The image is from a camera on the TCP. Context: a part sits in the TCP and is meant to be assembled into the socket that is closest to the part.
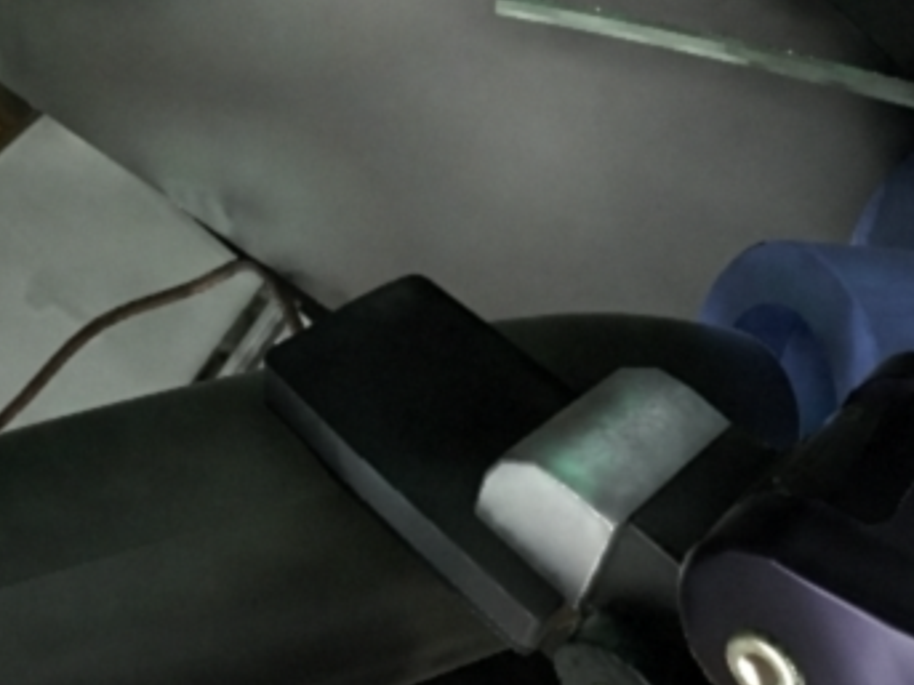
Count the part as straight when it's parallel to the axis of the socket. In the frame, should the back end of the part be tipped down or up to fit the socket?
up
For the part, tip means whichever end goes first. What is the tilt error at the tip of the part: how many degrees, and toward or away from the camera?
8° away from the camera
